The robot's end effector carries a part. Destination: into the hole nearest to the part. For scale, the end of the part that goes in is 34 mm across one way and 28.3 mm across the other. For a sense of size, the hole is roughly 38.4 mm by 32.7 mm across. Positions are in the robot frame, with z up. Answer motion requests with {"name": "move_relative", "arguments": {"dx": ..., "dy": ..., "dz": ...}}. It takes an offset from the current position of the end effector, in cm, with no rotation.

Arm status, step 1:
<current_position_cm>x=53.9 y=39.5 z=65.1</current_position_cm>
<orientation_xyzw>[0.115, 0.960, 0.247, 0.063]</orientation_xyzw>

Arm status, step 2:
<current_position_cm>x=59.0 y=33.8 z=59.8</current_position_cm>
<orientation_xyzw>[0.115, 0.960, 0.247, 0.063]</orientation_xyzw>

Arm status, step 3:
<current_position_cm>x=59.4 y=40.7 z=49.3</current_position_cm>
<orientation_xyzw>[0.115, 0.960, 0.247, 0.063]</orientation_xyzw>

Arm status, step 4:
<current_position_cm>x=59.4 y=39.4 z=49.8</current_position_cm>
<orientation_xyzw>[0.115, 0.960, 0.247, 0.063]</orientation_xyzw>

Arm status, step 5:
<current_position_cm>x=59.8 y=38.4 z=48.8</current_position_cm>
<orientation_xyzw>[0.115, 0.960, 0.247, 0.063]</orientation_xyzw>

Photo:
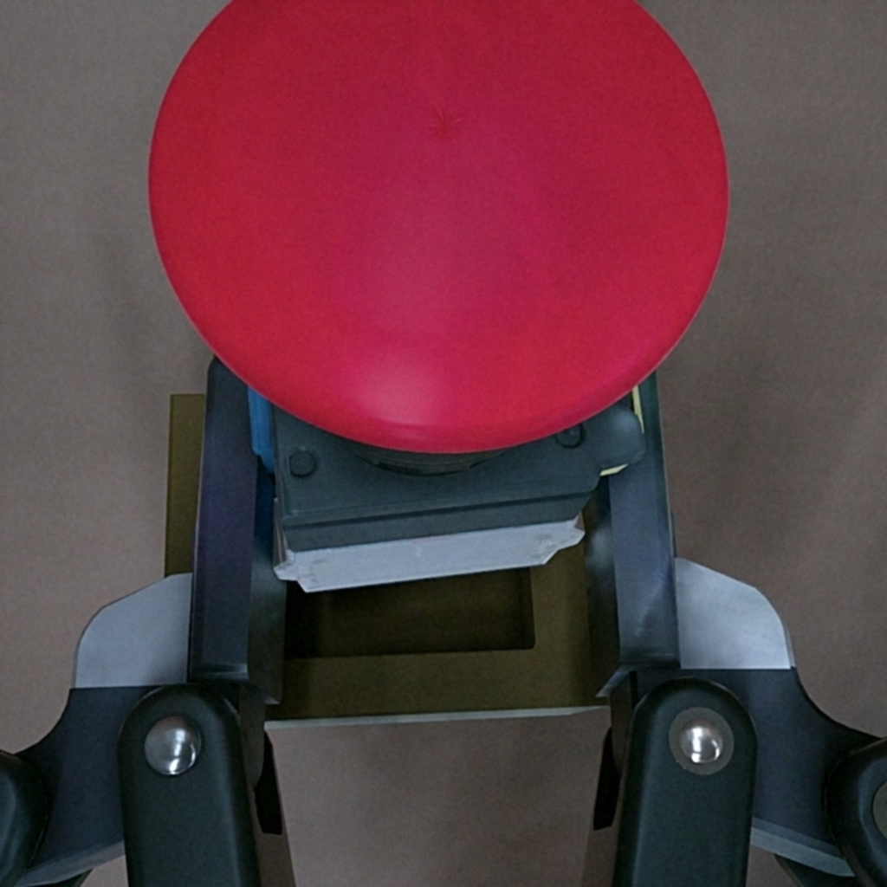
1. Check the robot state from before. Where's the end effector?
x=59.8 y=38.4 z=48.8

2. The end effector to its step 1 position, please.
{"name": "move_relative", "arguments": {"dx": -5.9, "dy": 1.1, "dz": 16.3}}
